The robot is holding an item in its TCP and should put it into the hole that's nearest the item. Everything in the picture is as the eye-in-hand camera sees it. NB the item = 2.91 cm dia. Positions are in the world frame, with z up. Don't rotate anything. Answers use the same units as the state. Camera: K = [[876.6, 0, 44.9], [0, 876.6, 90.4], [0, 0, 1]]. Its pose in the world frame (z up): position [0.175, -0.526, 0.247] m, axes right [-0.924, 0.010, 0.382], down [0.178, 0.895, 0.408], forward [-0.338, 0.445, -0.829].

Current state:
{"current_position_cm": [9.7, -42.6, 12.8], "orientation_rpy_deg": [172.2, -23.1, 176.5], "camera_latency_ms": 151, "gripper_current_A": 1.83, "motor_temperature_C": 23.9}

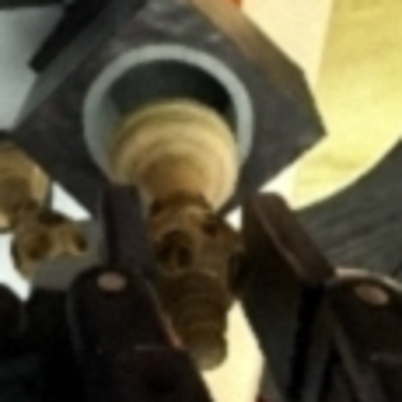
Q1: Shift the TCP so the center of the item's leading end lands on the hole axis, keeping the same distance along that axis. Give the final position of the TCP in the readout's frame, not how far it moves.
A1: [9.8, -43.0, 12.7]
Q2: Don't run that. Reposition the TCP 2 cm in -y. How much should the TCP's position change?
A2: [0.0, -2.0, 0.0]
